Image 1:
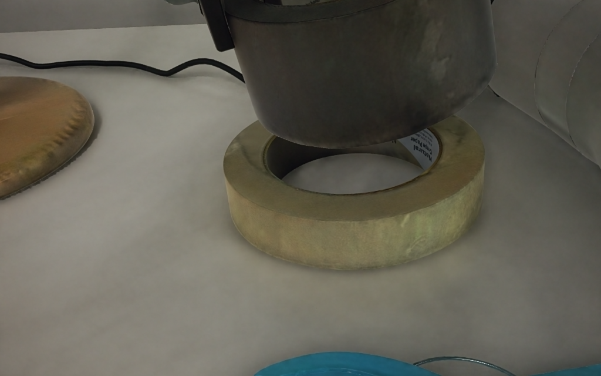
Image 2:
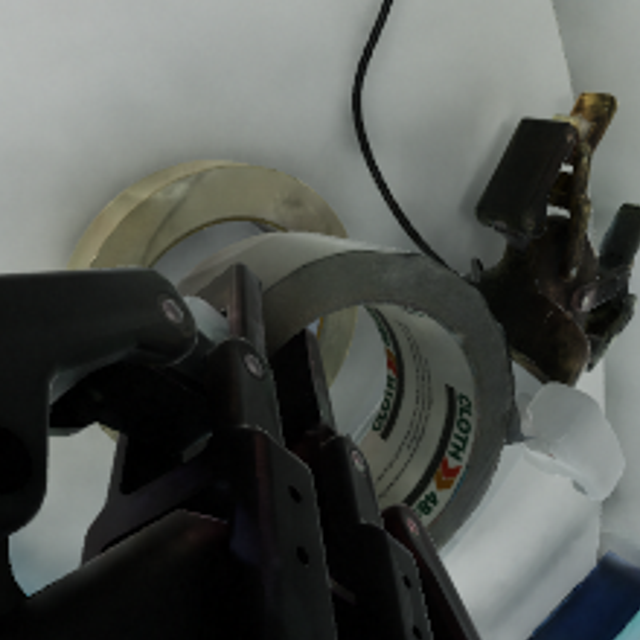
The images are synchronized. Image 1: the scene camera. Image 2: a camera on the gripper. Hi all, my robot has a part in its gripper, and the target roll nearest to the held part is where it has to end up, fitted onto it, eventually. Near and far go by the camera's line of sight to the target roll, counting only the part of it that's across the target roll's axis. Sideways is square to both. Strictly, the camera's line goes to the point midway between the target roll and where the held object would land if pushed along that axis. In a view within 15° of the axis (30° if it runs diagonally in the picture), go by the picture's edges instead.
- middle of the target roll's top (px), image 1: (350, 148)
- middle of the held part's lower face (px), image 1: (372, 79)
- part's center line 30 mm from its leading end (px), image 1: (357, 13)
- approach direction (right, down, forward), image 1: [0.08, 0.86, 0.51]
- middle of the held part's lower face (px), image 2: (284, 391)
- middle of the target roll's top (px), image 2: (231, 327)
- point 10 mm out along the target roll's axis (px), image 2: (244, 336)
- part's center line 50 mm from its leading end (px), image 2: (361, 452)
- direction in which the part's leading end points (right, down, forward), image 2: [-0.30, -0.14, 0.94]
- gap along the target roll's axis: 33.6 mm
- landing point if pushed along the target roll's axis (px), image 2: (236, 354)
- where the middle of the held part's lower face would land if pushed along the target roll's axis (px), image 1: (374, 150)

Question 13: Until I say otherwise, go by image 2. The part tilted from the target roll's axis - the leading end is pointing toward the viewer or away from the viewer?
away

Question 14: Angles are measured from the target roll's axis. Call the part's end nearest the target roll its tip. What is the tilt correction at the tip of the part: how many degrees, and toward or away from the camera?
11° toward the camera

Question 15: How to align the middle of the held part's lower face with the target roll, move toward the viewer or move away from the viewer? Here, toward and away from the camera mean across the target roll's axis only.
toward

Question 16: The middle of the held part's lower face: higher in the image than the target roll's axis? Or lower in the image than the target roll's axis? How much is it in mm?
lower, 7.0 mm

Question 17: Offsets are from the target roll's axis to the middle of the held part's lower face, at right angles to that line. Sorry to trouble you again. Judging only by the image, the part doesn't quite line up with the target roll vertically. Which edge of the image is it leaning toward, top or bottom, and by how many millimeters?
Bottom, 7.0 mm

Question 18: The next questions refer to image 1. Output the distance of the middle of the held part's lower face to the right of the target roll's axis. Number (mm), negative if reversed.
10.5

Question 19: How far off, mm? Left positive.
-10.5 mm
